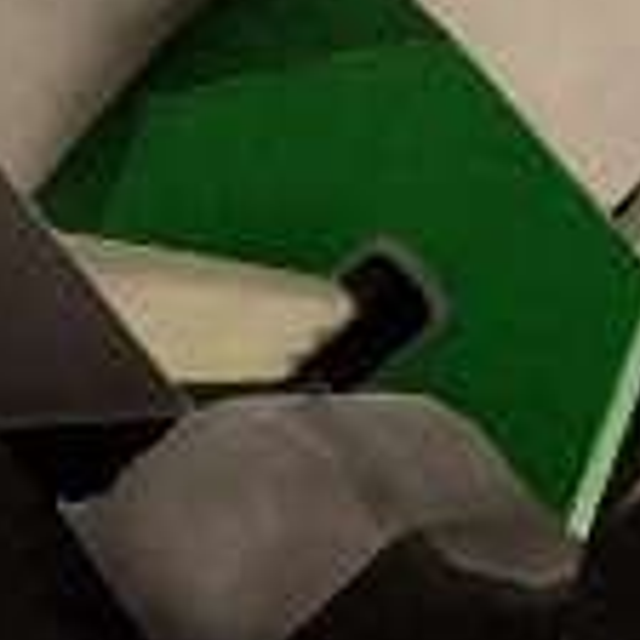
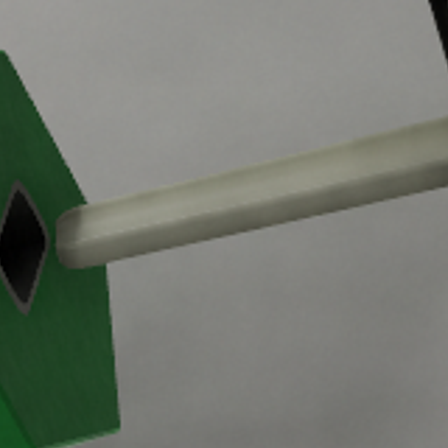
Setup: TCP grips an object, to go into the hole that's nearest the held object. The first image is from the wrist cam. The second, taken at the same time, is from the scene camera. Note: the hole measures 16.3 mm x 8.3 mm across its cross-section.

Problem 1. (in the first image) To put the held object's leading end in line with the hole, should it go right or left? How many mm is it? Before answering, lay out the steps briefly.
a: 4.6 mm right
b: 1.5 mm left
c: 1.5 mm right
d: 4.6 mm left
Leading end at x=315, y=330, hole at x=342, y=337
Gap along the axis ≈ 4.1 mm
Pushed straight in, it lands at x=326, y=331
Its miss has a component of 16.3 px left
Scale that way ≈ 11.01 px/mm
Offset = 16.3 / 11.01 = 1.5 mm
Answer: c
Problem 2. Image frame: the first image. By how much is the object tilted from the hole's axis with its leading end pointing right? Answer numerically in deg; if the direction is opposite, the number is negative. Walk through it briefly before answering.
Leading end at x=315, y=330
20 mm back along its center line: x=188, y=321
If it were straight, that would be at x=250, y=328
The difference has a component of 64.7 px left
At about 12.78 px/mm, that's 64.7 / 12.78 = 5.1 mm
Its rear end leans asin(5.1 / 20) = 15° that way, so its leading end points right
Answer: +15
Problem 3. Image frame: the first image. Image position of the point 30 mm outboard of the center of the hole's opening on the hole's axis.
x=246, y=335
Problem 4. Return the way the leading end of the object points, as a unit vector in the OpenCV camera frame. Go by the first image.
[0.42, -0.01, 0.91]
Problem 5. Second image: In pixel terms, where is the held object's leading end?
x=57, y=242
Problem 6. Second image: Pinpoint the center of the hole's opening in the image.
x=21, y=246
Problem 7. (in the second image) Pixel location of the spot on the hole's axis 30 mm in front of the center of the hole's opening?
x=246, y=173
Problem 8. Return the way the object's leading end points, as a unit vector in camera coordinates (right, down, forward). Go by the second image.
[-0.96, 0.23, 0.16]
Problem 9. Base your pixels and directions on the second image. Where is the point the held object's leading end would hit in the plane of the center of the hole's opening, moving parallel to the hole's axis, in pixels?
x=27, y=252
